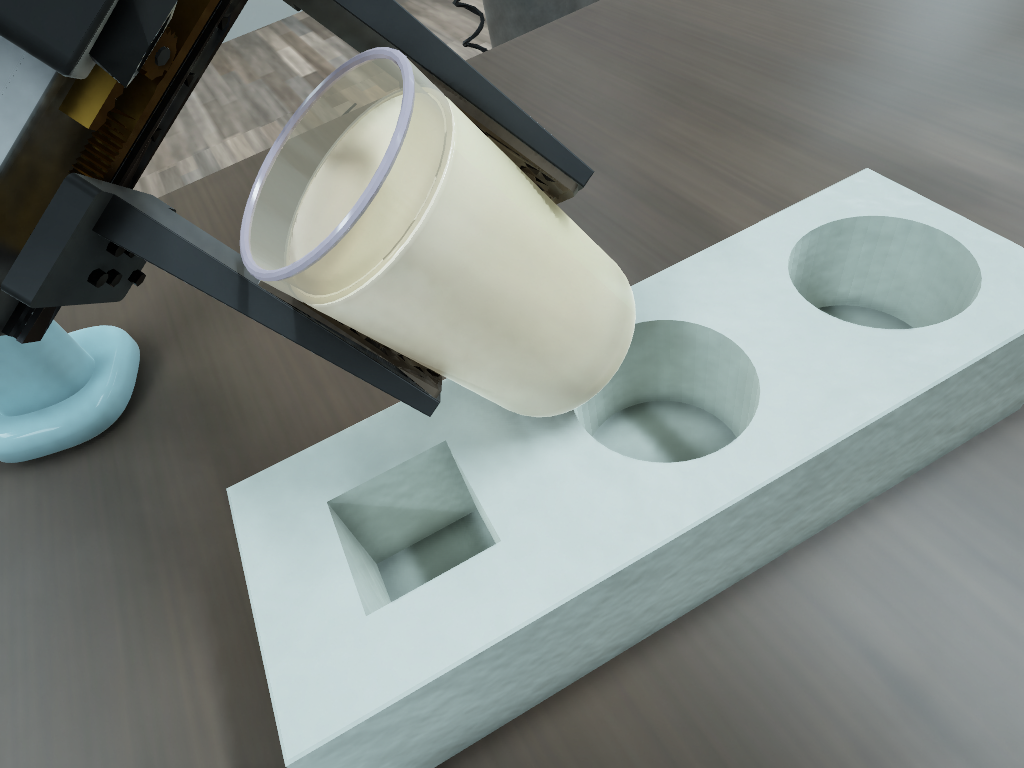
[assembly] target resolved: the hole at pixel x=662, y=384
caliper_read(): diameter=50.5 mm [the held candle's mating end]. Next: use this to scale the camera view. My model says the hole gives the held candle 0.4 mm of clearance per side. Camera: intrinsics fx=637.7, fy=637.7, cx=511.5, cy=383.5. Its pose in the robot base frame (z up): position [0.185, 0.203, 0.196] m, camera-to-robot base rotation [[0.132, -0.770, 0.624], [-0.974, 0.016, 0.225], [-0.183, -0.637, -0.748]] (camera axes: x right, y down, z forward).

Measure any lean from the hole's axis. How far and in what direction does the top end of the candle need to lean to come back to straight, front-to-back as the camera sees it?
13° away from the camera
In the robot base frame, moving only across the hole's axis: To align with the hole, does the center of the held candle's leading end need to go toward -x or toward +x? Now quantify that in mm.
8.8 mm -x
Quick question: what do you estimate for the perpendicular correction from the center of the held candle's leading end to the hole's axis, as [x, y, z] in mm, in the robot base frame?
[-8.8, -28.2, 0.0]
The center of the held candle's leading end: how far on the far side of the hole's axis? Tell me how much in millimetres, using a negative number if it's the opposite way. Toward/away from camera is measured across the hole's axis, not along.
11.9
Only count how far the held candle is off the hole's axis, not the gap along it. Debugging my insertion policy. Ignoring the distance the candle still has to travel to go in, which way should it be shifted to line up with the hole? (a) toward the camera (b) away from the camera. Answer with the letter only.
a
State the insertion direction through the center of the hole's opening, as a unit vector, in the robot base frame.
[0.00, 0.00, -1.00]
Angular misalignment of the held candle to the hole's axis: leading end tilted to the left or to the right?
Right
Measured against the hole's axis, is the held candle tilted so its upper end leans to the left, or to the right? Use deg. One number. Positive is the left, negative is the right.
27
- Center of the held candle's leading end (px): (559, 336)
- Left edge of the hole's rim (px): (570, 393)
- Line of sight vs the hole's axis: 40°
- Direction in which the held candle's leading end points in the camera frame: [0.61, 0.35, 0.71]
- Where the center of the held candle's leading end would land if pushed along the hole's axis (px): (564, 363)
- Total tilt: 30°
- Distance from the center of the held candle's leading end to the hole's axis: 29.5 mm
